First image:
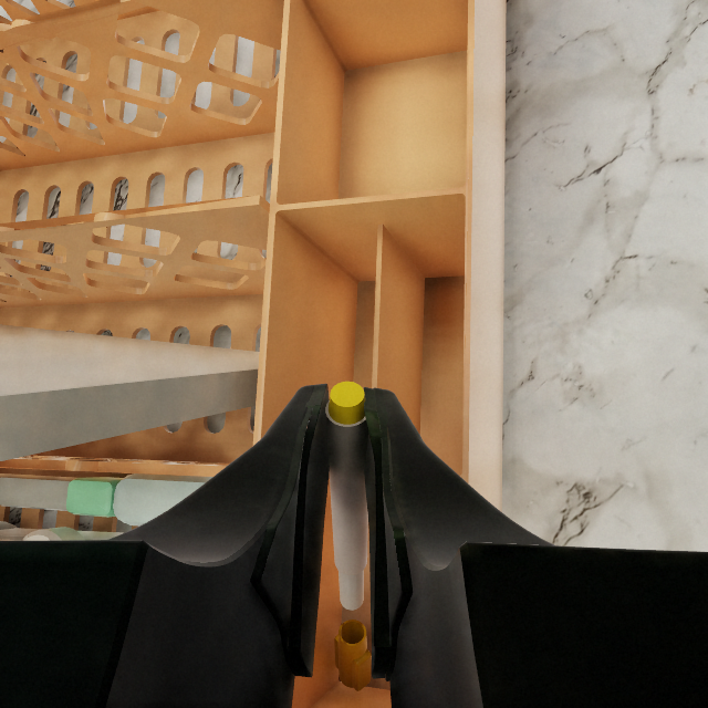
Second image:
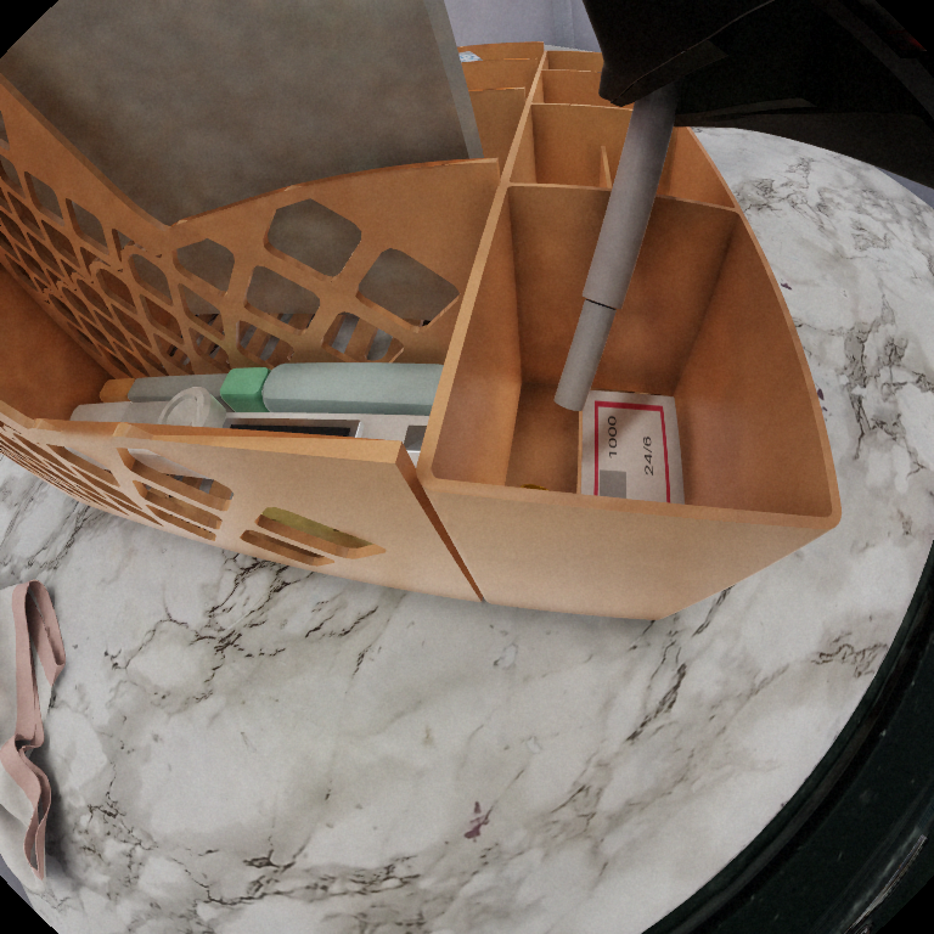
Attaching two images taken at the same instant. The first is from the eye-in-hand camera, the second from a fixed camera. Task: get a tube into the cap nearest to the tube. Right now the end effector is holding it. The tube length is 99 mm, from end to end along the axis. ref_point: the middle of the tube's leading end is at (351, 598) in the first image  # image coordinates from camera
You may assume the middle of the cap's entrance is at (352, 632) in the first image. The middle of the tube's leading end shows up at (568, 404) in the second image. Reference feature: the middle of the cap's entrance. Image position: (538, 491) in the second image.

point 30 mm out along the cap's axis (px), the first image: (352, 580)
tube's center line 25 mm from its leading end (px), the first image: (351, 561)
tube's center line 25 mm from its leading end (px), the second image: (600, 306)
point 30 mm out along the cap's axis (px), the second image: (570, 383)
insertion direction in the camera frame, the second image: [-0.23, 0.91, 0.35]
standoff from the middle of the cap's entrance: 25.4 mm
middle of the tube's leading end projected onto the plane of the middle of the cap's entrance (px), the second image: (539, 497)
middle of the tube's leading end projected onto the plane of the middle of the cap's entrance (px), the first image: (352, 641)
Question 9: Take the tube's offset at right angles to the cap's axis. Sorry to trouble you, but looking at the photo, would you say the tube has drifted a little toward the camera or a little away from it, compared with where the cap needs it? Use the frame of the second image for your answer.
toward
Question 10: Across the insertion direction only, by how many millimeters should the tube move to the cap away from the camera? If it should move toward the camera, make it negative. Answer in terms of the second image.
+3.2 mm
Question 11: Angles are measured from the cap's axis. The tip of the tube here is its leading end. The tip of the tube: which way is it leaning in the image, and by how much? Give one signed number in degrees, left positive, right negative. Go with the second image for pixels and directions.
2°
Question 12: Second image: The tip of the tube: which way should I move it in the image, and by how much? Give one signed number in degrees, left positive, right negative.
-2°
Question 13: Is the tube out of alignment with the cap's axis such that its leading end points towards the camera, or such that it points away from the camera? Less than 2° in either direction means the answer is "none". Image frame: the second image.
away
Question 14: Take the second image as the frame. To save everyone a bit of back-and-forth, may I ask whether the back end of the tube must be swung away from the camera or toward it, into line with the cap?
Away
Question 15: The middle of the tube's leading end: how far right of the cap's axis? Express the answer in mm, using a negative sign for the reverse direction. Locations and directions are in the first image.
-0.1
